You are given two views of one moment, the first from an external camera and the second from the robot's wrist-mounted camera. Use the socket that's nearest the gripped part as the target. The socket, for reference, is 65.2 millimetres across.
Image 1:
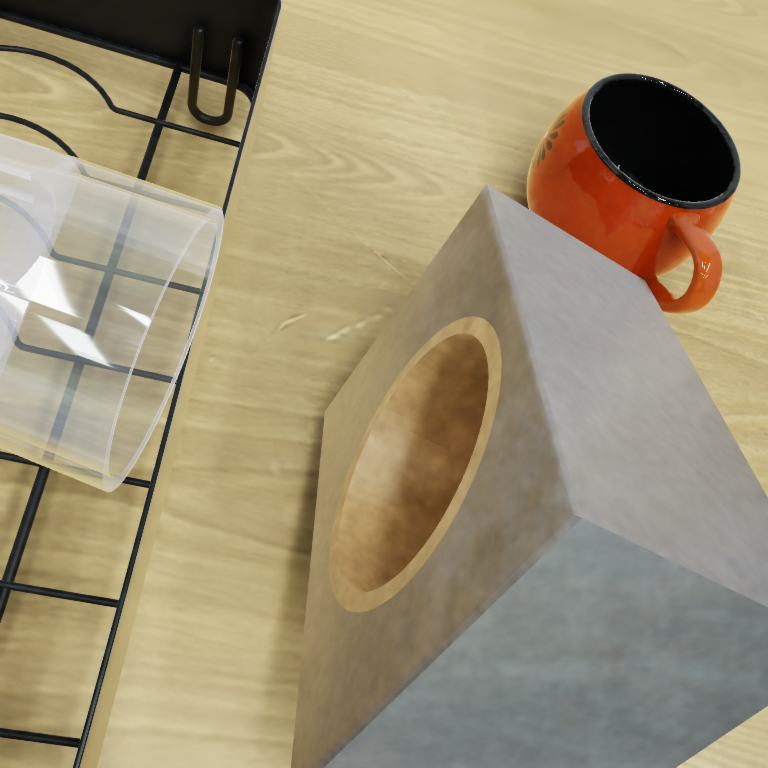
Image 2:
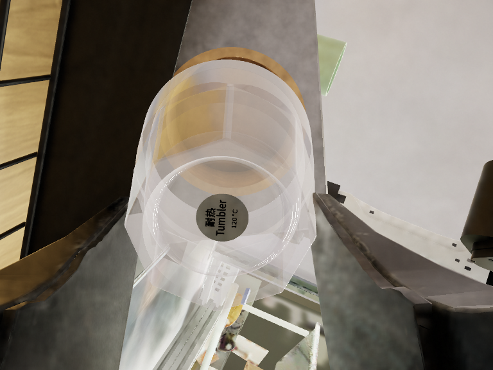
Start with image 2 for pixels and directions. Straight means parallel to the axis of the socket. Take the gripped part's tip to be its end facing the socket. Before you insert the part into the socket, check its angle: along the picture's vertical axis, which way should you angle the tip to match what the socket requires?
Down
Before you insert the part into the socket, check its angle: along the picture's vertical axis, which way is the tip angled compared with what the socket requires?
Up
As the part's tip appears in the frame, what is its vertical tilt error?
Tip tilted up
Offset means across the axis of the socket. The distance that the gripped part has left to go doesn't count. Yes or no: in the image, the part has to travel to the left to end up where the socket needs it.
No
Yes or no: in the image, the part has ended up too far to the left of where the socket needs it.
Yes
